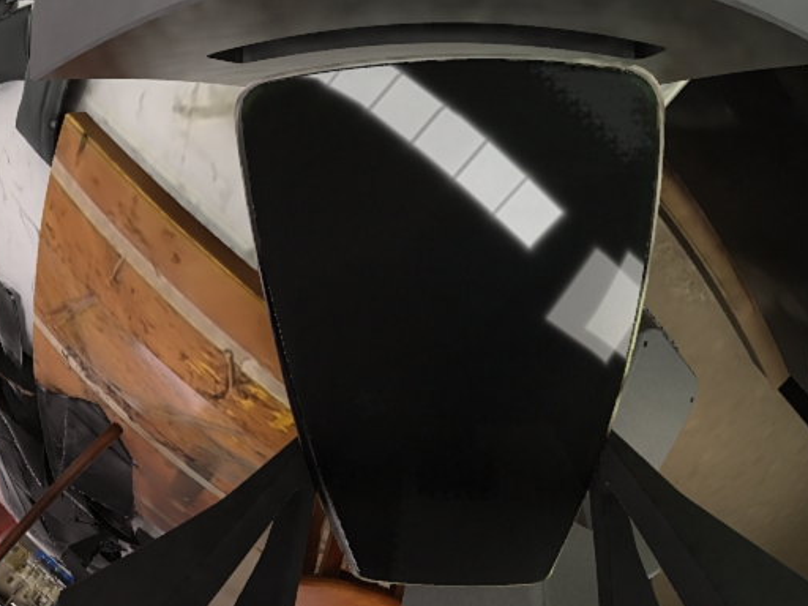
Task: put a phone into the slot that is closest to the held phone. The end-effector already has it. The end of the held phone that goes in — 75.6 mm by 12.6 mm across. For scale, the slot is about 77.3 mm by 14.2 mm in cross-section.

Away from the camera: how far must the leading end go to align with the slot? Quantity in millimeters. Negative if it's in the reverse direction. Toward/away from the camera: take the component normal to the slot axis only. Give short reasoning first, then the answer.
Leading end at [442, 56], slot at [425, 34]
Gap along the axis ≈ 3.4 mm
Pushed straight in, it lands at [442, 37]
Its miss has a component of 3.4 px away from the camera
Scale that way ≈ 1.38 px/mm
Offset = 3.4 / 1.38 = 2.5 mm
Final answer: -2.5
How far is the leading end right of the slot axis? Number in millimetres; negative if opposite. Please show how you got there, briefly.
Leading end at [442, 56], slot at [425, 34]
Gap along the axis ≈ 3.4 mm
Pushed straight in, it lands at [442, 37]
Its miss has a component of 16.4 px right
Scale that way ≈ 6.07 px/mm
Offset = 16.4 / 6.07 = 2.7 mm
Final answer: 2.7
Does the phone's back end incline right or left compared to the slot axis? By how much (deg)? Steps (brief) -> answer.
Leading end at [442, 56]
50 mm back along its center line: [452, 322]
If it were straight, that would be at [438, 324]
The difference has a component of 13.8 px right
At about 5.03 px/mm, that's 13.8 / 5.03 = 2.7 mm
Its back end leans asin(2.7 / 50) = 3° that way, so its leading end points left
Final answer: Right, 3 deg
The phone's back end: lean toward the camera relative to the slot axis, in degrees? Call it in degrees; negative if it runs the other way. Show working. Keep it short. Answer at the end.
If it were straight, the phone would be seen about 79° from end-on
It's seen about 80° from end-on
Its back end leans 80 - 79 = 1° away from the camera, so its leading end points toward the camera
Final answer: -1
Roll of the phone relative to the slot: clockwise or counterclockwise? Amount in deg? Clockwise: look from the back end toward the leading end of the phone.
Clockwise, 2 deg
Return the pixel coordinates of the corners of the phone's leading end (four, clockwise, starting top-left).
[236, 80], [653, 61], [625, 69], [266, 83]
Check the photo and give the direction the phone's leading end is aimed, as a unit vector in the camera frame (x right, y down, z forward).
[-0.06, -0.91, -0.40]
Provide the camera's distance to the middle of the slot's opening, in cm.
6.8 cm
